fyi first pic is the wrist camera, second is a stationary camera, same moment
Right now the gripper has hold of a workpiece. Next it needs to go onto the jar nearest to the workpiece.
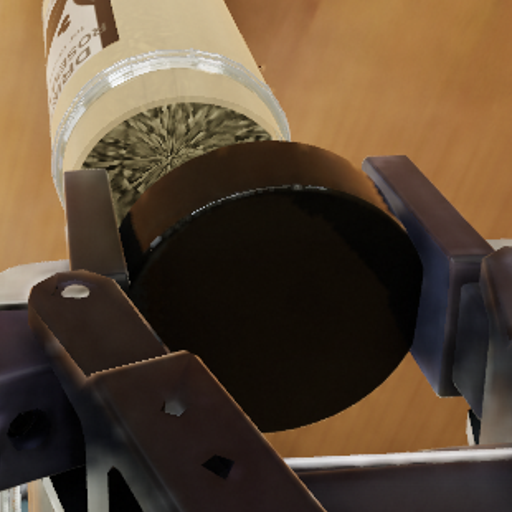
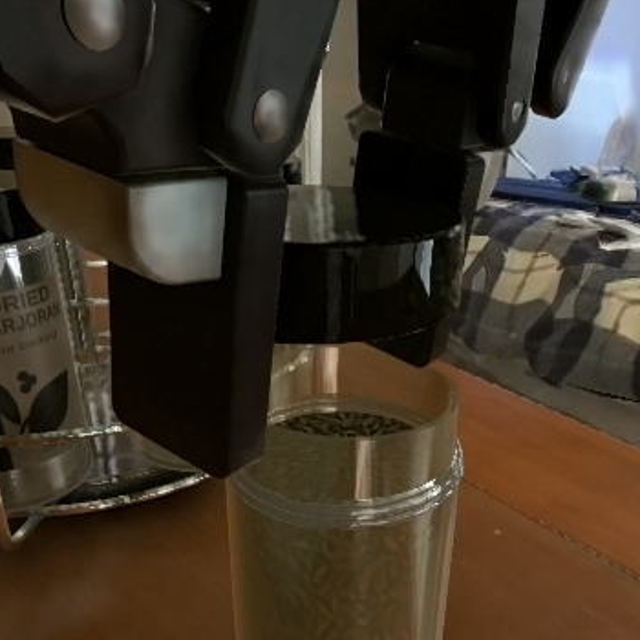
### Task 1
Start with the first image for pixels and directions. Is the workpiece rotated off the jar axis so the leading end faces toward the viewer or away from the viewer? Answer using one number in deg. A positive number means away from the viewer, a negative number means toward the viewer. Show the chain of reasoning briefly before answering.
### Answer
If it were straight, the workpiece would be seen about 38° from end-on
It's seen about 39° from end-on
Its tail end leans 39 - 38 = 1° away from the viewer, so its leading end points toward the viewer
Answer: -1
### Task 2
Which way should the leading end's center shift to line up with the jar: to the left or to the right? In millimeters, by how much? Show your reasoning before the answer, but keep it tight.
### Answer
Leading end at [252, 266], jar at [182, 200]
Gap along the axis ≈ 18.2 mm
Pushed straight on, it lands at [229, 202]
Its miss has a component of 44.5 px to the right
Scale that way ≈ 5.96 px/mm
Offset = 44.5 / 5.96 = 7.5 mm
Answer: 7.5 mm left
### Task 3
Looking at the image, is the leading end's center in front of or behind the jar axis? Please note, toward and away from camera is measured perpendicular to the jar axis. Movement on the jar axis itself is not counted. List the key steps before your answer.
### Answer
The first image: leading end at [252, 266], jar at [182, 200]
The second image: leading end at [313, 292], jar at [346, 386]
Let g be the gap along the axis, d the offset away from the first image's camera, and s the offset to the right in the first image
s ≈ 7.5 mm
In the first image it looks 12.4 mm out along the axis: 0.55 g + 0.83 d - 0.03 s = 12.4
In the second image it looks 14.2 mm out along the axis: 0.91 g + 0.14 d - 0.38 s = 14.2
Solving: g = 18.3 mm, d = 3.1 mm
Answer: Behind
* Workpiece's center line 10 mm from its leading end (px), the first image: [268, 308]
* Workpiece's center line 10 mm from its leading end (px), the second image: [312, 225]
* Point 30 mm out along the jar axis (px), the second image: [351, 208]
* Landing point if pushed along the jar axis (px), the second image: [313, 400]
